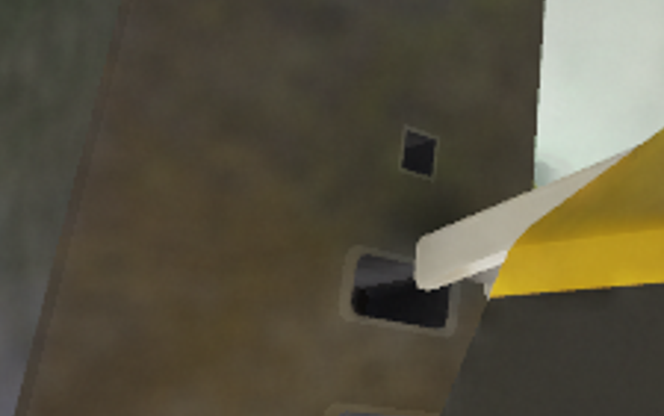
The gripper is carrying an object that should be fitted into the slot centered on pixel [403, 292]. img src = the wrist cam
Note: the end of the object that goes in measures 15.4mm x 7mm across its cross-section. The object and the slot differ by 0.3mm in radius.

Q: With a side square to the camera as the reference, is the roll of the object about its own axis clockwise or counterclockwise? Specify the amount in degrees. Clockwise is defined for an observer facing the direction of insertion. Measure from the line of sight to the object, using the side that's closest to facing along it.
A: Clockwise, 26 degrees

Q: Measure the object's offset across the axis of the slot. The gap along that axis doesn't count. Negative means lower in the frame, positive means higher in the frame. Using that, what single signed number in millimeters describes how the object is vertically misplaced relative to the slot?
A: +1.2 mm

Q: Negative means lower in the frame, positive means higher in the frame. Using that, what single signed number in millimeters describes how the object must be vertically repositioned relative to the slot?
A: -1.2 mm

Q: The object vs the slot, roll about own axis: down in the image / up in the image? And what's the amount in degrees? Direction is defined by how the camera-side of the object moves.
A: Up, 1 degree

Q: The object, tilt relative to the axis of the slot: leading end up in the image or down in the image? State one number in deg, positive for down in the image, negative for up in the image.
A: 7

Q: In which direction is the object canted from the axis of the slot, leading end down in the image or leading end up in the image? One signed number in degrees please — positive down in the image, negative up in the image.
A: 7

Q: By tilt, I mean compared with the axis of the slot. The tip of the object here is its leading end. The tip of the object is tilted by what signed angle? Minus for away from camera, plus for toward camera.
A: -3°

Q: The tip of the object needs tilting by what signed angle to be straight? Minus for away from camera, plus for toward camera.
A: +3°

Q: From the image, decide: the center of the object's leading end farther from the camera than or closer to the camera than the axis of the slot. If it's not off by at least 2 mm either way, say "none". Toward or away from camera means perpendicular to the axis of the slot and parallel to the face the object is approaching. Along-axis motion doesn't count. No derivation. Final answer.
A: Farther

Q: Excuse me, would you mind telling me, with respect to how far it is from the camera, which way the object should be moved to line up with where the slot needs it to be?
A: Nearer the camera
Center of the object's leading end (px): (457, 272)
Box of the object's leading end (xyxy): [408, 237, 501, 307]
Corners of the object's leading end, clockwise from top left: (412, 237), (501, 257), (500, 307), (408, 289)
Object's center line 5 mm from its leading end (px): (481, 263)
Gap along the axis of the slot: 2.1 mm
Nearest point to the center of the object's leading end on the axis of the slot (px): (414, 290)
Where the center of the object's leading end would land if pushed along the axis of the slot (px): (446, 274)
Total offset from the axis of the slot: 7.9 mm
